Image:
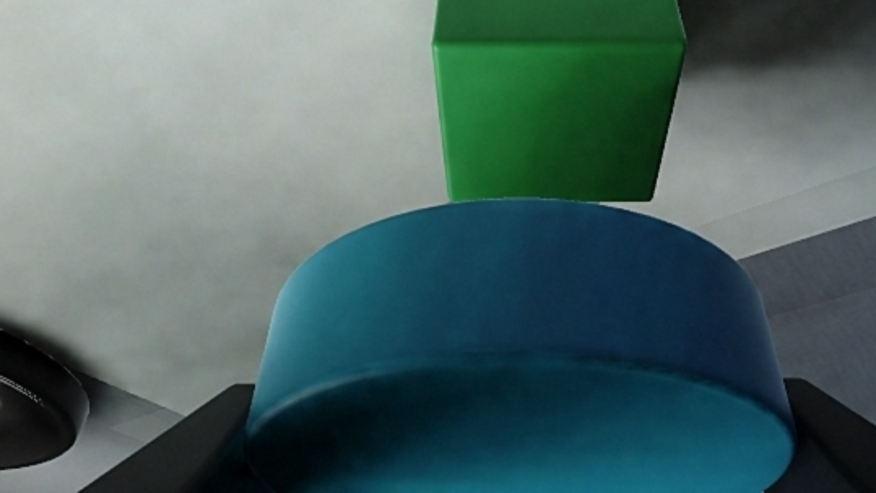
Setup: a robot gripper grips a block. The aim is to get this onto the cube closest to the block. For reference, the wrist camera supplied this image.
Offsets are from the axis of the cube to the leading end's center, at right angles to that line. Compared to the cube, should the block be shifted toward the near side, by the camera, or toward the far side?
Toward the near side, 11.2 mm.
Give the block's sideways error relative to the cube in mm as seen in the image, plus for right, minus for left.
-4.7 mm
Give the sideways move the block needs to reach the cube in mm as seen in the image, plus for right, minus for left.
+4.7 mm
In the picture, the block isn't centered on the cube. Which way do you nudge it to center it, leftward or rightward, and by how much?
Rightward, 4.7 mm
